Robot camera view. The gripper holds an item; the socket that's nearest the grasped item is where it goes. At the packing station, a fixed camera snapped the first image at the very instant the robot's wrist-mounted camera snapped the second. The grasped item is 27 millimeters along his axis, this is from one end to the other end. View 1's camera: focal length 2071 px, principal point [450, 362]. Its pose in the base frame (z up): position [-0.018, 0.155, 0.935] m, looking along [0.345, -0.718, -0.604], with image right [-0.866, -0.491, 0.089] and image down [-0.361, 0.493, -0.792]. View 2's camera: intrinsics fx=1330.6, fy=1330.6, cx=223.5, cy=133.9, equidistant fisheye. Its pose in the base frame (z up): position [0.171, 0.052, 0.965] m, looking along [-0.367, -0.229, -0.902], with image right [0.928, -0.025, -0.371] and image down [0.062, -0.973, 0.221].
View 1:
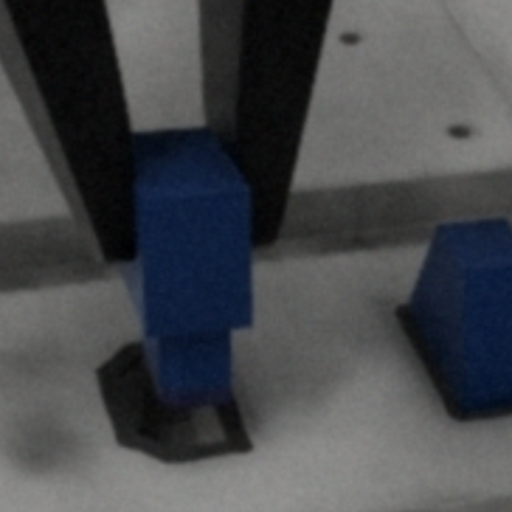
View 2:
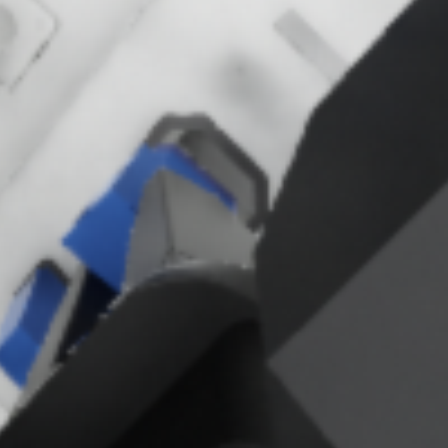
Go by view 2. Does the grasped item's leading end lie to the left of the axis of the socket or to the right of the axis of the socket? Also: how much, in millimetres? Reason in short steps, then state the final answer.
Leading end at [190, 188], socket at [207, 177]
Gap along the axis ≈ 3.5 mm
Pushed straight in, it lands at [198, 182]
Its miss has a component of 8.9 px to the left
Scale that way ≈ 5.96 px/mm
Offset = 8.9 / 5.96 = 1.5 mm
Answer: left, 1.5 mm
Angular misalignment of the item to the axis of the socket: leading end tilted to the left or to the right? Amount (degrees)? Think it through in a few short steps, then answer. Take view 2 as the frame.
Leading end at [190, 188]
10 mm back along its center line: [173, 215]
If it were straight, that would be at [163, 205]
The difference has a component of 9.4 px to the right
At about 6.24 px/mm, that's 9.4 / 6.24 = 1.5 mm
Its rear end leans asin(1.5 / 10) = 9° that way, so its leading end points to the left
Answer: left, 9°
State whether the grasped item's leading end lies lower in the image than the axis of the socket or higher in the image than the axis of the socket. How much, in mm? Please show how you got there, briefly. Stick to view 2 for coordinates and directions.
Leading end at [190, 188], socket at [207, 177]
Gap along the axis ≈ 3.5 mm
Pushed straight in, it lands at [198, 182]
Its miss has a component of 6.1 px toward the bottom of the picture
Scale that way ≈ 6.17 px/mm
Offset = 6.1 / 6.17 = 1.0 mm
Answer: lower, 1.0 mm
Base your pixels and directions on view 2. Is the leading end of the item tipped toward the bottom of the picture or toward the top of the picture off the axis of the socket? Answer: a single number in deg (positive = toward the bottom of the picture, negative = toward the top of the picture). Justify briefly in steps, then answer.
Leading end at [190, 188]
10 mm back along its center line: [173, 215]
If it were straight, that would be at [163, 205]
The difference has a component of 9.0 px toward the bottom of the picture
At about 6.49 px/mm, that's 9.0 / 6.49 = 1.4 mm
Its rear end leans asin(1.4 / 10) = 8° that way, so its leading end points toward the top of the picture
Answer: -8
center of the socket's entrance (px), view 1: [169, 398]
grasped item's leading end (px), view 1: [184, 375]
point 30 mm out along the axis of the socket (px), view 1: [171, 183]
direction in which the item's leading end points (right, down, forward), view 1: [-0.03, 0.90, 0.44]
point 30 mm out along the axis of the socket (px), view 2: [123, 232]
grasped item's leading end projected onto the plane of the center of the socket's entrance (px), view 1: [184, 398]
